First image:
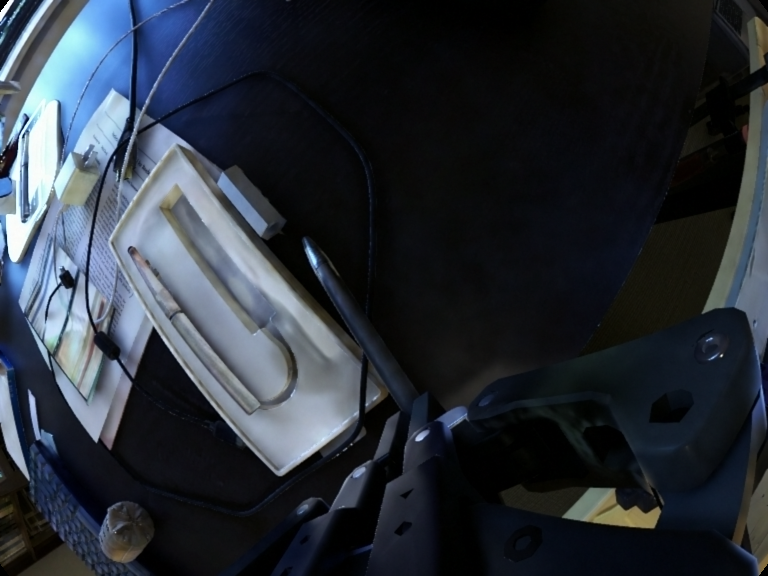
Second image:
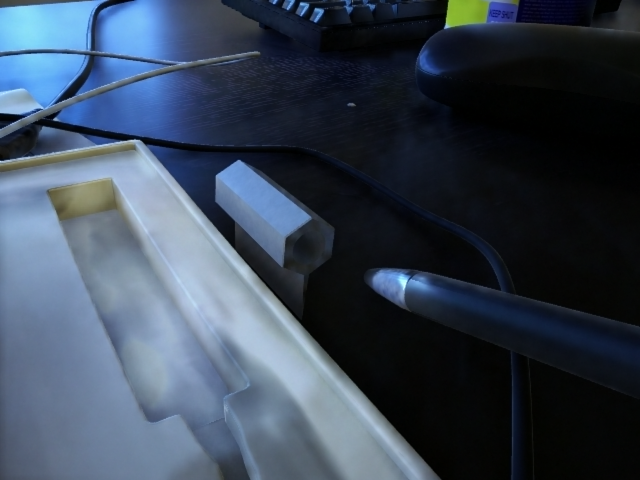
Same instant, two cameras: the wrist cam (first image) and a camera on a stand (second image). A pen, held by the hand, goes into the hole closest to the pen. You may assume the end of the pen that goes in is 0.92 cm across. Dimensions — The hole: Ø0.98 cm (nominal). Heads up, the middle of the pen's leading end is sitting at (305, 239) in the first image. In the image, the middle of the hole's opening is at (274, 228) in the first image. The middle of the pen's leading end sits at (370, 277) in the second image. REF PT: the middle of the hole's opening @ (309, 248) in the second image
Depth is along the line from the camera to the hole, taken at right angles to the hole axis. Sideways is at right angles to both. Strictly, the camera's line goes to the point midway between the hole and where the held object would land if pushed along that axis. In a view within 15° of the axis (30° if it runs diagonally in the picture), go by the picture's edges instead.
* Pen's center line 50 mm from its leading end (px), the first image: (353, 316)
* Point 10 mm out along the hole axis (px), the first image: (285, 241)
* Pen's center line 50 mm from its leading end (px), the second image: (519, 324)
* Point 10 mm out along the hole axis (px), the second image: (330, 266)
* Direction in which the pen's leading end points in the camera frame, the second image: [-0.42, -0.10, 0.90]
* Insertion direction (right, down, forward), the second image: [-0.52, -0.44, 0.73]
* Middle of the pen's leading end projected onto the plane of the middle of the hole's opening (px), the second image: (335, 248)
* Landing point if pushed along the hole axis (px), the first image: (286, 217)

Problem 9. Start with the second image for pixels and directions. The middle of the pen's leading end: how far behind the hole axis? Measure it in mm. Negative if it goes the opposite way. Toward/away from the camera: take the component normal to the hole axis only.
7

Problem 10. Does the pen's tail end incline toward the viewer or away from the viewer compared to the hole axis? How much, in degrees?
Toward, 20 deg

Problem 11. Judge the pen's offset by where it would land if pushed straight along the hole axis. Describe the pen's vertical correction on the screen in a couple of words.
Move it down

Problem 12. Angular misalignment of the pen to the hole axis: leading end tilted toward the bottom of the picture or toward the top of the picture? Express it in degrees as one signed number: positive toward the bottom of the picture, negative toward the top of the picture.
11

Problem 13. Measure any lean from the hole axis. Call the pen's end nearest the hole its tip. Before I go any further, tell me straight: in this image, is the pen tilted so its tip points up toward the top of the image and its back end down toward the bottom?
No

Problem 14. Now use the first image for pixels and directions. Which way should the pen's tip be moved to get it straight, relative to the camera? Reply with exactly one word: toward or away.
toward

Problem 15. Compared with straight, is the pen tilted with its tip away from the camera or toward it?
It's tilted with its tip away from the camera.
